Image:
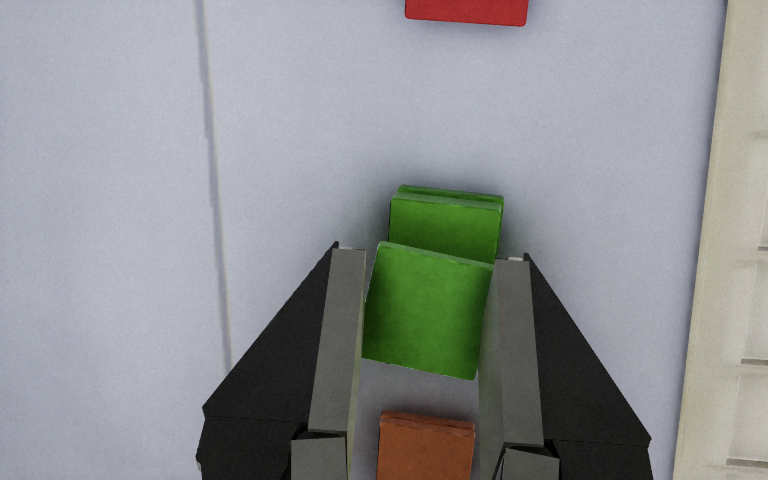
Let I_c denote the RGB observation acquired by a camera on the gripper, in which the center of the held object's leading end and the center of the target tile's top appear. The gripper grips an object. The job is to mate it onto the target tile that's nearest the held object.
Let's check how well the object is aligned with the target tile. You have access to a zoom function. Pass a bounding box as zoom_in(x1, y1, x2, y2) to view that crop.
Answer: zoom_in(270, 130, 590, 450)
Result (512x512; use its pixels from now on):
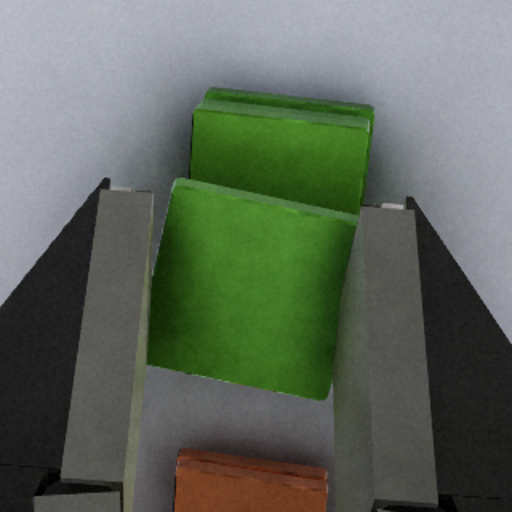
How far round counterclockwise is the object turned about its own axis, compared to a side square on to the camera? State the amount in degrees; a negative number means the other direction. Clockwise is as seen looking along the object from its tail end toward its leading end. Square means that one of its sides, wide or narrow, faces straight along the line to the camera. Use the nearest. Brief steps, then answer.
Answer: Across its leading end, its midline runs from (153, 266) to (350, 307)
Square to the camera, that would run from (151, 288) to (353, 285)
So it's rolled about 15° clockwise
=> -15
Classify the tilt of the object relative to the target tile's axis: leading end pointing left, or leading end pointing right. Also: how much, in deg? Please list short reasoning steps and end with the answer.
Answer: Leading end at (252, 286)
10 mm back along its center line: (253, 325)
If it were straight, that would be at (242, 324)
The difference has a component of 11.0 px right
At about 8.36 px/mm, that's 11.0 / 8.36 = 1.3 mm
Its tail end leans asin(1.3 / 10) = 7° that way, so its leading end points left
=> 7° left
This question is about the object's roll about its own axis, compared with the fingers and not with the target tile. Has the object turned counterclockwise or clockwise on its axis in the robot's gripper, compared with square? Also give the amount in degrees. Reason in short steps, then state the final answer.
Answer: Across its leading end, its midline runs from (153, 266) to (350, 307)
Square in the fingers, that would run from (151, 279) to (353, 294)
So it's rolled about 9° clockwise
=> 9° clockwise
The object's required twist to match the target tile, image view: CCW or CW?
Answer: CCW
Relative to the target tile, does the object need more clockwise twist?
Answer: No.
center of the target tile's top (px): (272, 200)
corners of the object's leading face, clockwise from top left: (174, 175), (377, 218), (324, 391), (134, 351)
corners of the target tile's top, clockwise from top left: (191, 107), (370, 128), (350, 289), (181, 266)
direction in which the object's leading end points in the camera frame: [0.04, -0.38, 0.92]
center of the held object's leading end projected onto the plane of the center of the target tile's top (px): (275, 202)
